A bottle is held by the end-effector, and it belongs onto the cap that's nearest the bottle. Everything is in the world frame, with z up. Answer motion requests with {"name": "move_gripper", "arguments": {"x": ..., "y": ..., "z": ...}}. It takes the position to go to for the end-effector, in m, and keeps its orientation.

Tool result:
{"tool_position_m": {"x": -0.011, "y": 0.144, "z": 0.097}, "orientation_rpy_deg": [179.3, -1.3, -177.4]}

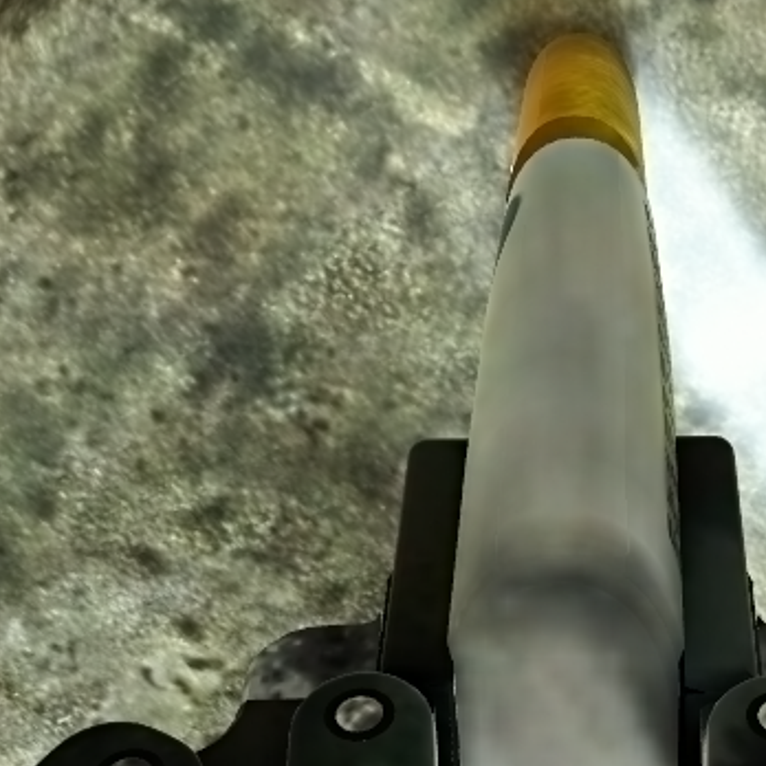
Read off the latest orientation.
[179.3, -1.3, -177.4]
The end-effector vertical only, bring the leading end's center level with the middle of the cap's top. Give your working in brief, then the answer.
Now at {"x": -0.011, "y": 0.144, "z": 0.097}
Move by {"x": 0.000, "y": 0.000, "z": -0.016}
x: -0.011 + 0.000 = -0.011
y: 0.144 + 0.000 = 0.144
z: 0.097 - 0.016 = 0.081
Answer: {"name": "move_gripper", "arguments": {"x": -0.011, "y": 0.144, "z": 0.081}}
